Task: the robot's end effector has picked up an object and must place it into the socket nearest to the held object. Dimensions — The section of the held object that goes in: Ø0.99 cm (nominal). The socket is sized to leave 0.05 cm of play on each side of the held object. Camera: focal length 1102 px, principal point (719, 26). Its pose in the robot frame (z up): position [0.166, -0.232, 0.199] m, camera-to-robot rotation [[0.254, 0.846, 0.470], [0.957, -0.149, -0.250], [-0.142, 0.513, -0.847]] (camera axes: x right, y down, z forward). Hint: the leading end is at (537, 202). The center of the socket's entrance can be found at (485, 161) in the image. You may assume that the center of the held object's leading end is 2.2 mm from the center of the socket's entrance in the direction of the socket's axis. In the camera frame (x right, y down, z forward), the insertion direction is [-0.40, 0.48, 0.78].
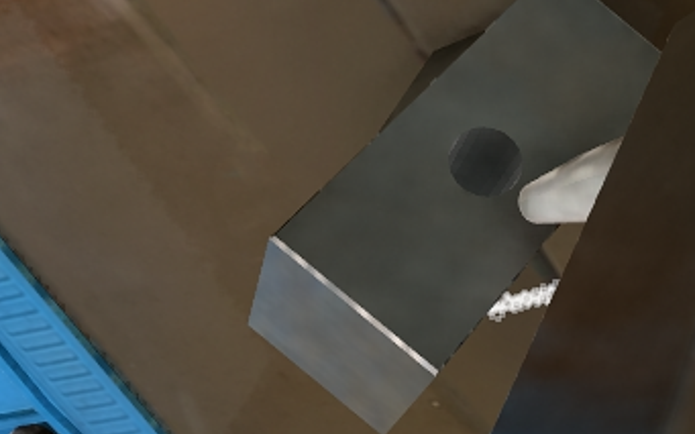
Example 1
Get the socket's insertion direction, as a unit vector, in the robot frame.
[0.67, -0.65, -0.36]
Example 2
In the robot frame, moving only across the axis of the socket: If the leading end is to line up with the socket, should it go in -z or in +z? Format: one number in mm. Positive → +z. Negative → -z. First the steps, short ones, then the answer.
Move right ≈ -7.6 mm, along [0.57, 0.76, -0.31]
Move down in the image ≈ -6.0 mm, along [0.48, 0.00, 0.88]
z: -7.6 × -0.31 + -6.0 × 0.88 = -2.9 mm
Answer: -2.9
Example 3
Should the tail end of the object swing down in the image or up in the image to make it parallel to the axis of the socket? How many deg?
10° up
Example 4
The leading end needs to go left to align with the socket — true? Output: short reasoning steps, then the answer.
Leading end at (537, 202), socket at (485, 161)
Gap along the axis ≈ 2.2 mm
Pushed straight in, it lands at (532, 207)
Its miss has a component of 51.7 px right
Scale that way ≈ 6.77 px/mm
Offset = 51.7 / 6.77 = 7.6 mm
Answer: yes
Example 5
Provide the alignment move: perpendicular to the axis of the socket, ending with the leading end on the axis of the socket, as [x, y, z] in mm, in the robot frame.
[-7.2, -5.8, -2.9]
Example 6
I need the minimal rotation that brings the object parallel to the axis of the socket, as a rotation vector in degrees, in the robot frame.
[1, -8, 16]
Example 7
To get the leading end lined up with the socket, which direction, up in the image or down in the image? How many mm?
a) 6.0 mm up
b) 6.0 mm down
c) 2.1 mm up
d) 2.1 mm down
a
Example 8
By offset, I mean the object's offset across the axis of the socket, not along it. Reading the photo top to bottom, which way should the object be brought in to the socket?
Toward the top
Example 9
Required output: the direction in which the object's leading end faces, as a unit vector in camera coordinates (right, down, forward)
[-0.61, 0.26, 0.75]
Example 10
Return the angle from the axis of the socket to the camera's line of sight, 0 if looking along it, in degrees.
26
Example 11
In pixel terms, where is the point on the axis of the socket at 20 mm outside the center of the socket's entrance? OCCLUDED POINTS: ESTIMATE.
(521, 104)
